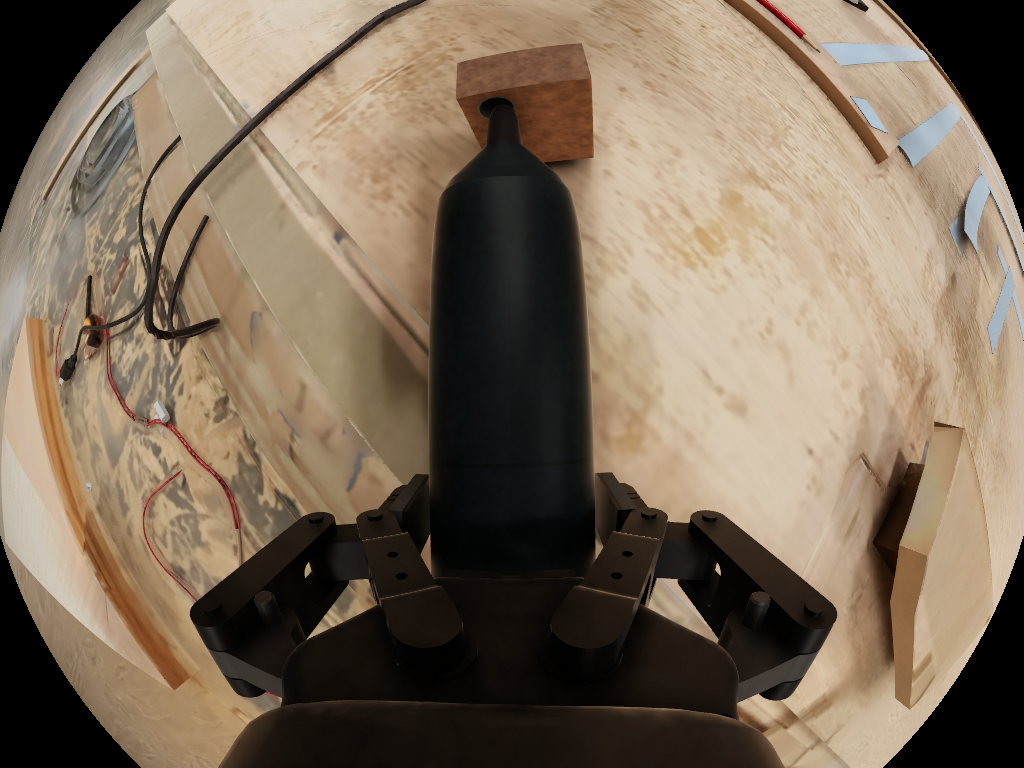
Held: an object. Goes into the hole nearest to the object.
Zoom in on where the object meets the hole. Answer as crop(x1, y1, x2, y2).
crop(420, 80, 560, 220)
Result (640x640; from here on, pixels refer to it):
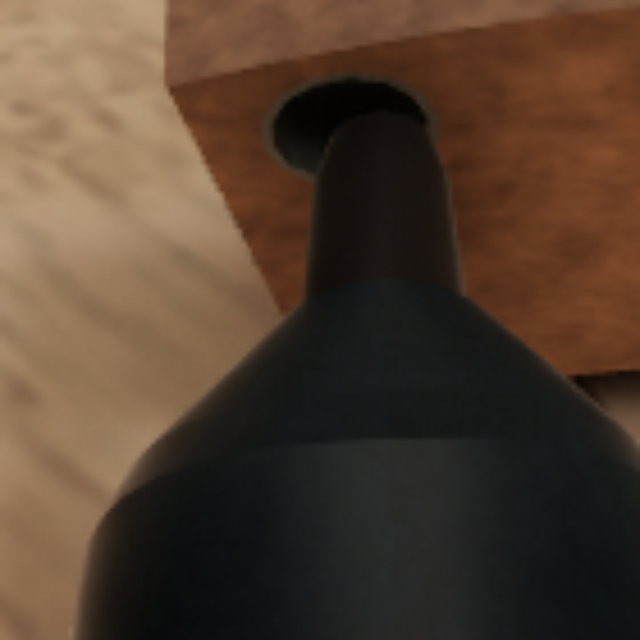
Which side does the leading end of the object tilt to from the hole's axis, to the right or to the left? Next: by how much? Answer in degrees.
Right, 1.4°
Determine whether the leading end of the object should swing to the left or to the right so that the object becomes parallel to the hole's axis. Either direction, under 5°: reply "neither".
neither
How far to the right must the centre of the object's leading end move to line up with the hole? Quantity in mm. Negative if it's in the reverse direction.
-2.8
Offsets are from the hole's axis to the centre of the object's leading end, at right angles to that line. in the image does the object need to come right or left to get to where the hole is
left
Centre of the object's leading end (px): [380, 147]
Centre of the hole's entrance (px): [349, 131]
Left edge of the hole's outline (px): [270, 136]
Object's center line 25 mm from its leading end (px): [384, 327]
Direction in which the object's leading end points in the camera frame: [-0.02, -0.99, 0.11]
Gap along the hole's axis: 2.1 mm
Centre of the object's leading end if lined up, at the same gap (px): [350, 145]
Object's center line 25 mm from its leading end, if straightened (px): [391, 340]
